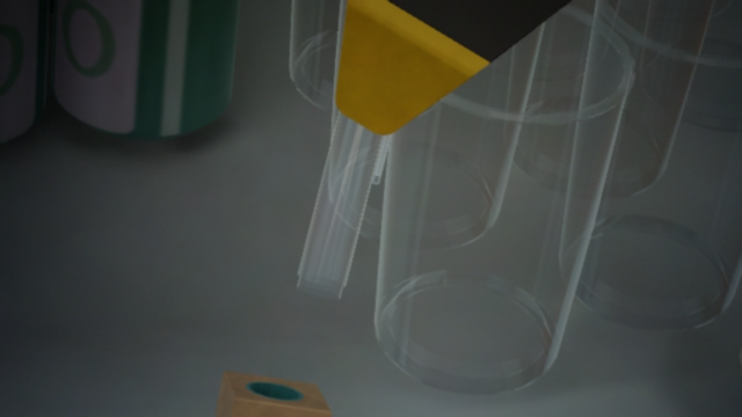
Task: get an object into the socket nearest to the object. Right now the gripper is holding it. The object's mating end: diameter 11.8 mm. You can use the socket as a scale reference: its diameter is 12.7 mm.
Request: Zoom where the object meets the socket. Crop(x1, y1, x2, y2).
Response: crop(100, 67, 450, 417)
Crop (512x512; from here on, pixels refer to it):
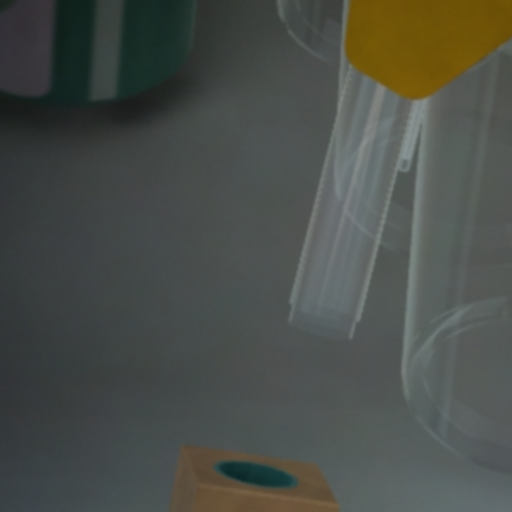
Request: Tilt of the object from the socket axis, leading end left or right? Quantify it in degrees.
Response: Left, 3 degrees
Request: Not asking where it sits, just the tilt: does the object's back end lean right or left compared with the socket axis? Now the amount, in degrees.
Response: Right, 3 degrees
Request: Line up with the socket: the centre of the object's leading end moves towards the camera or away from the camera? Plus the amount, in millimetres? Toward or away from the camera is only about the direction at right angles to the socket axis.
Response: Away, 2.5 mm
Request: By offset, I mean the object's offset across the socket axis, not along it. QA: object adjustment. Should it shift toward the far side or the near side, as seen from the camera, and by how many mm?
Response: Far side, 2.5 mm
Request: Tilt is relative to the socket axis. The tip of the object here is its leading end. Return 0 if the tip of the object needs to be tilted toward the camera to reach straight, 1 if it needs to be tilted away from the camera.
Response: 1
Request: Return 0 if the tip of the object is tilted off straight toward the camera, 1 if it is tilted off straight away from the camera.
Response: 0
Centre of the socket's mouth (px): (256,474)
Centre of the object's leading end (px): (320,330)
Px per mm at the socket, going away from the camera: 1.6
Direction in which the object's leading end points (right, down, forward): [-0.24, 0.96, 0.12]
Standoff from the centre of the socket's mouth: 26.6 mm
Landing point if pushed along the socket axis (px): (288,484)
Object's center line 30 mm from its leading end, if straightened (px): (356,152)
